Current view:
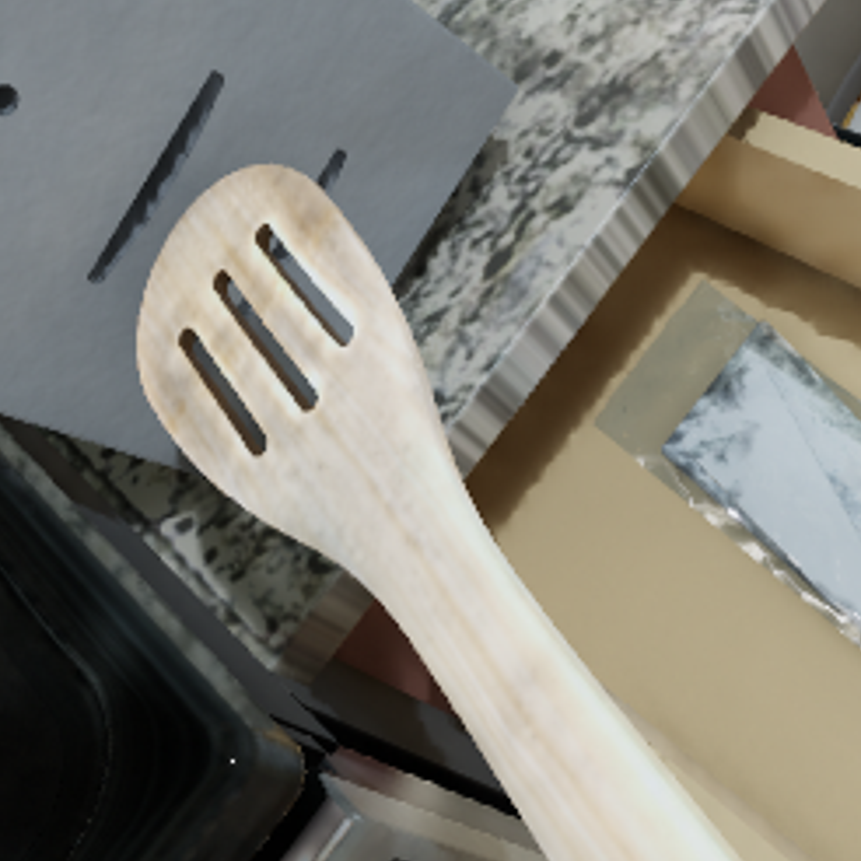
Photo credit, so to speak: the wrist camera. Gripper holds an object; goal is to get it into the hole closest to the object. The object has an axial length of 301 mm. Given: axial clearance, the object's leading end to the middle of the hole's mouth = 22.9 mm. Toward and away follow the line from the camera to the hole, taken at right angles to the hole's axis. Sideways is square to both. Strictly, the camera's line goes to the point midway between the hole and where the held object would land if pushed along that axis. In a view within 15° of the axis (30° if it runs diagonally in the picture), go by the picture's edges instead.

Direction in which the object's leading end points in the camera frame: [-0.45, -0.59, 0.67]
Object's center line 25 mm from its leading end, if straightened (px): (238, 272)
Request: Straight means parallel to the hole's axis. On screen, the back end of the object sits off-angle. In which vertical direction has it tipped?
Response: Down
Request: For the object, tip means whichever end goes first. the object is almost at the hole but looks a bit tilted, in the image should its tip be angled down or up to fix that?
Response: its tip should be angled down.
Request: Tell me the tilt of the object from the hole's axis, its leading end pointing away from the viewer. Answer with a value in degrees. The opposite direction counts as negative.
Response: 1
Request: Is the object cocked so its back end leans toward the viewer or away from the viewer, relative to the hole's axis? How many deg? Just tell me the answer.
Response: Toward, 1°
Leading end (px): (184, 222)
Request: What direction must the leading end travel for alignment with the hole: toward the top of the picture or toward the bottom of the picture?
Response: Up
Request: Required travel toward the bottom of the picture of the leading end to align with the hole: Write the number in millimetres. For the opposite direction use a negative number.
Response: -3
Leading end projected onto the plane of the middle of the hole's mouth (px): (139, 182)
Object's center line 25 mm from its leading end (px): (225, 282)
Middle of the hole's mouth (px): (159, 181)
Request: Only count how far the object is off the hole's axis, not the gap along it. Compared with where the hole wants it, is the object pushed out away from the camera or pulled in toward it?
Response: Pulled in
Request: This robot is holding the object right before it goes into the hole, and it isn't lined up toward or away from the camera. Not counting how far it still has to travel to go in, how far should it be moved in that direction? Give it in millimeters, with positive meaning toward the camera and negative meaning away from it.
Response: -4 mm
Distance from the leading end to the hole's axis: 5 mm
